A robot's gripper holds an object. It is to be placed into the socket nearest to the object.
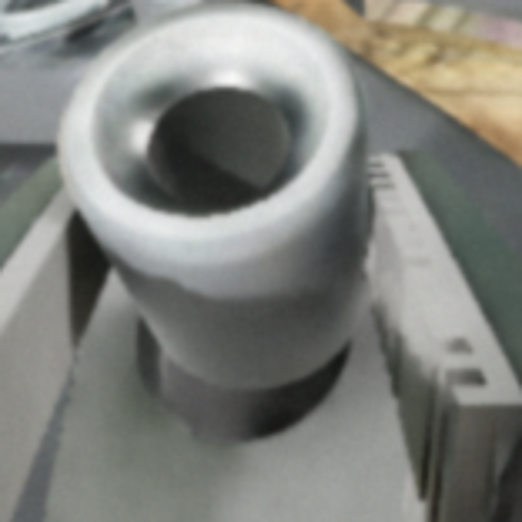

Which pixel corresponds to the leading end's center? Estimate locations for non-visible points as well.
(254, 280)

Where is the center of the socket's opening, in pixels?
(240, 330)

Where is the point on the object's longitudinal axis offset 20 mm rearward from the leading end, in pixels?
(231, 196)

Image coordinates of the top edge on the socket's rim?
(243, 227)

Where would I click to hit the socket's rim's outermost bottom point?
(238, 442)

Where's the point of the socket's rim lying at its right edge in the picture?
(353, 322)

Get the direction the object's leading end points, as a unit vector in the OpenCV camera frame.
[0.06, 0.30, 0.95]

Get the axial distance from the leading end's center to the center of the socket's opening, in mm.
9.0

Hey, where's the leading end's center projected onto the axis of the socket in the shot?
(218, 307)

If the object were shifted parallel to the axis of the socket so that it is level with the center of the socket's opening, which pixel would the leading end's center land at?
(274, 306)

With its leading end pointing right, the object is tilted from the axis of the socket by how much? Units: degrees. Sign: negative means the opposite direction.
-10

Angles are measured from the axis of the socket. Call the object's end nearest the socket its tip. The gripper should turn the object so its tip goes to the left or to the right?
So the tip goes to the right.

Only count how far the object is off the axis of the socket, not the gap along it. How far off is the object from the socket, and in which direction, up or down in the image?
2.9 mm up

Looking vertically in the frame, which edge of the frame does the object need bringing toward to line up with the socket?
The bottom edge

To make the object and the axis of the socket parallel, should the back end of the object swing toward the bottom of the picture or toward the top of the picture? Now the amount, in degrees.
3° down

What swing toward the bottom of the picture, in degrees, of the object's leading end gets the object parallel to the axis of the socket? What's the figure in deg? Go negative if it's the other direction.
-3
